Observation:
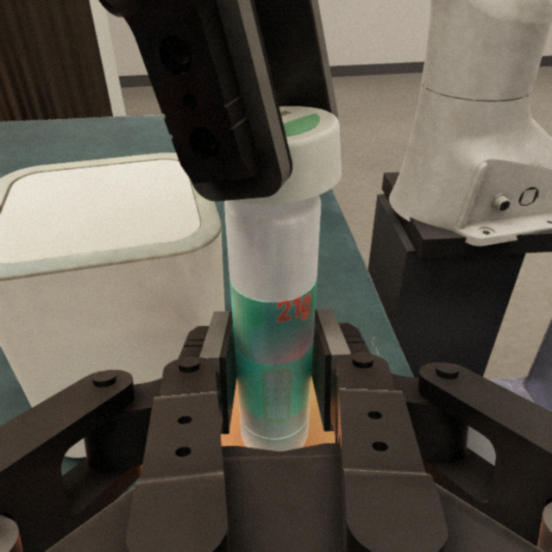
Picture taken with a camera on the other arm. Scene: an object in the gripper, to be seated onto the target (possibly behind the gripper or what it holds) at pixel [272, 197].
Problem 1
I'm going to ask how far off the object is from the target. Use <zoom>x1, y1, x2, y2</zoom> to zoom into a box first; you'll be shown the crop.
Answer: <zoom>170, 110, 370, 310</zoom>
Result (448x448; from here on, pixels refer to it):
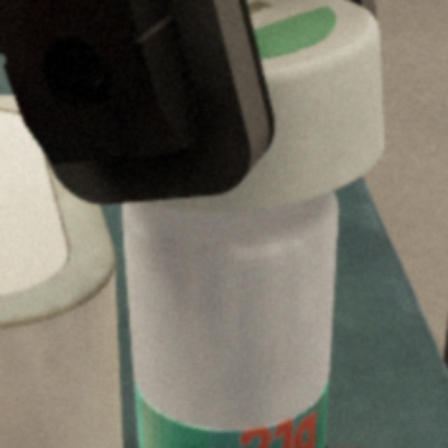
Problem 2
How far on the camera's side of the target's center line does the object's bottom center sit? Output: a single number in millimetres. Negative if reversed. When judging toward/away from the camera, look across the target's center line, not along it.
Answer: -4.0
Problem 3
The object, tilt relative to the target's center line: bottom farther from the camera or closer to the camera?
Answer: Closer
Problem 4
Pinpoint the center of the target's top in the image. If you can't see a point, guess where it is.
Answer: [229, 195]
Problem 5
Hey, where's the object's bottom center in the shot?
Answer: [243, 151]
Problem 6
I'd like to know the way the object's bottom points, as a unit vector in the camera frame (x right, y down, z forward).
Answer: [0.09, 0.83, 0.55]
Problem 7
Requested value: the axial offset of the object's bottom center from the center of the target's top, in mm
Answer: 3.5
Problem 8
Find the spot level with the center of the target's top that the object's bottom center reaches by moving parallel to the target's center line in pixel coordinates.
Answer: [244, 179]
